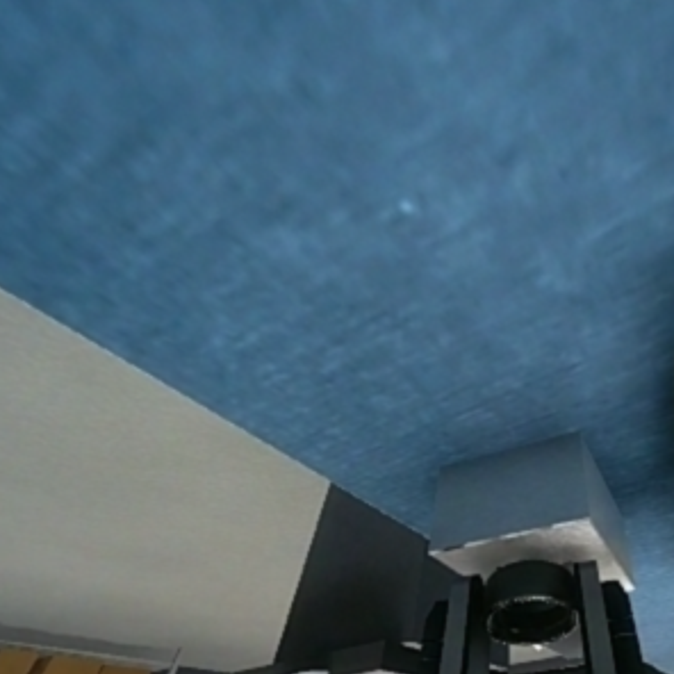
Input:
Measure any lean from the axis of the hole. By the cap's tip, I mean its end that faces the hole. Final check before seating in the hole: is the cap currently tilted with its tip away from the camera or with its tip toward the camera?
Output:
It is tilted with its tip 11.8° away from the camera.
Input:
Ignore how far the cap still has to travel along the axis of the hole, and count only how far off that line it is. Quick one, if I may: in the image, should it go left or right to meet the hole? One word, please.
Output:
right
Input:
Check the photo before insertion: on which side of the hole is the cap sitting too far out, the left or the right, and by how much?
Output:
The left, 2.0 mm
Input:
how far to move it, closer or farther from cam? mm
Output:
farther, 8.5 mm
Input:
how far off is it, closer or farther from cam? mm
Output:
closer, 8.5 mm
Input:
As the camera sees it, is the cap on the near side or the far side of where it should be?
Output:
the near side
